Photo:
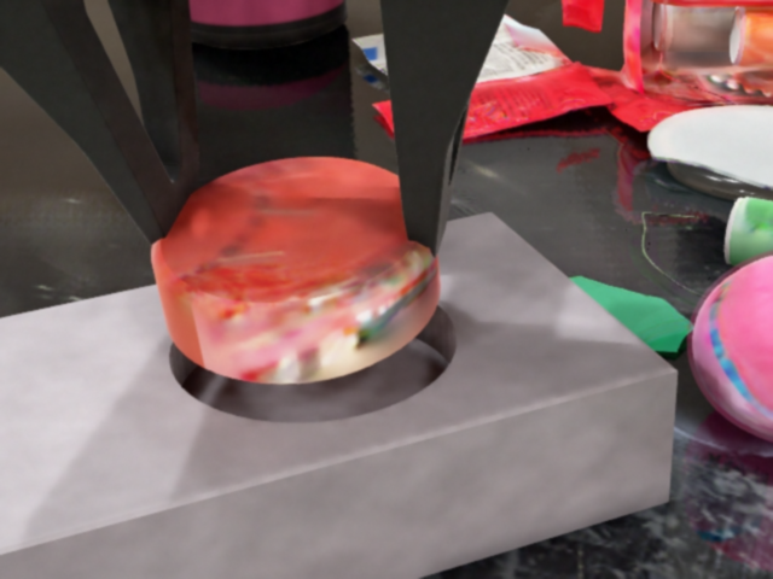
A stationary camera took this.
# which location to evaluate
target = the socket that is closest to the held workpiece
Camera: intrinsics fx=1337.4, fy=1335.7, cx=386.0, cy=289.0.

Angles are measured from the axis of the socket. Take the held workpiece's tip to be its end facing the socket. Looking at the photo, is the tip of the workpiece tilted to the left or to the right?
To the right.
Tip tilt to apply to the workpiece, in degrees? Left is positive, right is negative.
+3.2°
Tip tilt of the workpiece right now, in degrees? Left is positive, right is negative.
-3.2°
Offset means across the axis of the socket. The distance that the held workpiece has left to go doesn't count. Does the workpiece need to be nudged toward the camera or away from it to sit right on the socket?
Toward it
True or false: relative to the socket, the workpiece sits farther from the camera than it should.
True
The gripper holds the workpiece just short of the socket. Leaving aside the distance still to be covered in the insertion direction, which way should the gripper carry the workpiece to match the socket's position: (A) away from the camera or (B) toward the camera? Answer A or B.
B
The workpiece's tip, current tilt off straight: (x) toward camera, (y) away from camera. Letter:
y
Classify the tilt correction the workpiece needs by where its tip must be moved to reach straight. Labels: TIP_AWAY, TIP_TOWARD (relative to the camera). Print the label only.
TIP_TOWARD
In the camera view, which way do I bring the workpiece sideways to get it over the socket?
To the right
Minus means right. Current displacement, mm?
1 mm
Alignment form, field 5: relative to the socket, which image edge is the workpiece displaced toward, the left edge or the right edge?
Left edge
